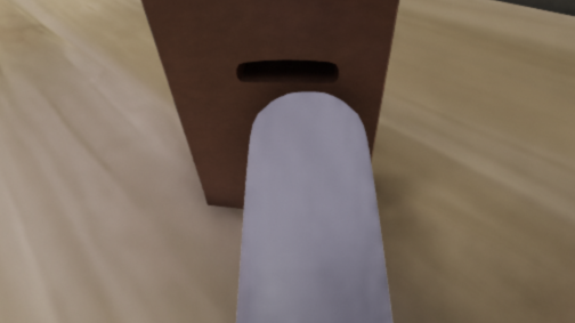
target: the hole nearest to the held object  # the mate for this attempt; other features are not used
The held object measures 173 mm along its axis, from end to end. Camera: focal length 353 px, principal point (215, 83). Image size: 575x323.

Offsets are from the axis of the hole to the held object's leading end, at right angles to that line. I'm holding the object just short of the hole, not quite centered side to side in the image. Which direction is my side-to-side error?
Rightward.

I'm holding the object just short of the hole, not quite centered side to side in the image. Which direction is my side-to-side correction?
Leftward.

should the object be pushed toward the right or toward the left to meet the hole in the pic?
toward the left

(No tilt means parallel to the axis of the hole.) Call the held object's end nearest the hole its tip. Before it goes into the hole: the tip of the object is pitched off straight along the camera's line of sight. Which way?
Toward the lens

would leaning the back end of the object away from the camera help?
no

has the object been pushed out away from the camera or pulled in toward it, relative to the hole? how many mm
pulled in toward the camera, 5.3 mm

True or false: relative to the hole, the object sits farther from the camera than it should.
False
